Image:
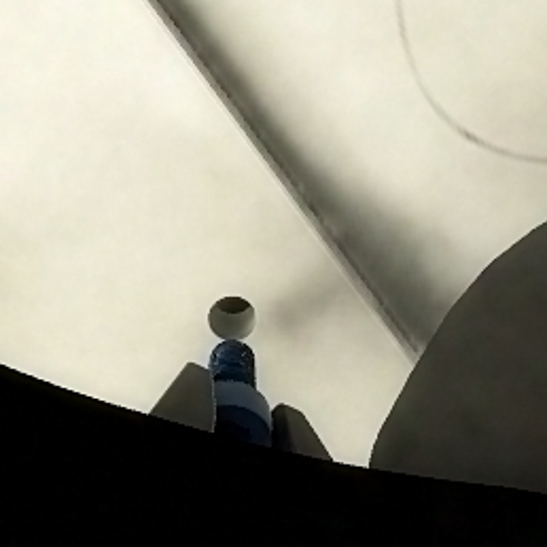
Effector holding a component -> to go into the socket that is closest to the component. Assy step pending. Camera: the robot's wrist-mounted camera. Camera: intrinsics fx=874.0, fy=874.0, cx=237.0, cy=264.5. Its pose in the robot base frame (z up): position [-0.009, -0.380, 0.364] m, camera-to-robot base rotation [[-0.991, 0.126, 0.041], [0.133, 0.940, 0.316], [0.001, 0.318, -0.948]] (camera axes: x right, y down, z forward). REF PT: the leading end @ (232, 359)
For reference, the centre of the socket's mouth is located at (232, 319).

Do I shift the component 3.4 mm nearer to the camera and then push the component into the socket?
Yes. It's already straight, so go ahead.
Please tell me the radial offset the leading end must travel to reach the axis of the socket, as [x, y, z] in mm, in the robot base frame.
[-0.5, -3.3, 0.0]
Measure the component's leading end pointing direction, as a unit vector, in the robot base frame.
[-0.01, -0.02, -1.00]
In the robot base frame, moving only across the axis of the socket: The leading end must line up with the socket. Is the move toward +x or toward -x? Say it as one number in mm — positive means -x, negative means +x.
+0.5
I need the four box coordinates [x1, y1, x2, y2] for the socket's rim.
[209, 296, 256, 341]
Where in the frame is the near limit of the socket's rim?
(232, 296)
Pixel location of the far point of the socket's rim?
(232, 341)
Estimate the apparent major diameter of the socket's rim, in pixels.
48
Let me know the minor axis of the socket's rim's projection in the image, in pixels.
44
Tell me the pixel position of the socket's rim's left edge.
(208, 318)
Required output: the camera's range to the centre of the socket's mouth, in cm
16.6 cm
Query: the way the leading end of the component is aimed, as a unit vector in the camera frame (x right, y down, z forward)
[0.01, -0.34, 0.94]
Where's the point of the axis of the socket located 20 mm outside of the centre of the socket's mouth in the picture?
(232, 364)
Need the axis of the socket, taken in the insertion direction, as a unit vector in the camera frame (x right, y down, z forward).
[0.00, -0.32, 0.95]
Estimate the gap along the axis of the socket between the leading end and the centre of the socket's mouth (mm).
10.7
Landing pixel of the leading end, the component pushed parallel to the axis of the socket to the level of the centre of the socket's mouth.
(232, 335)
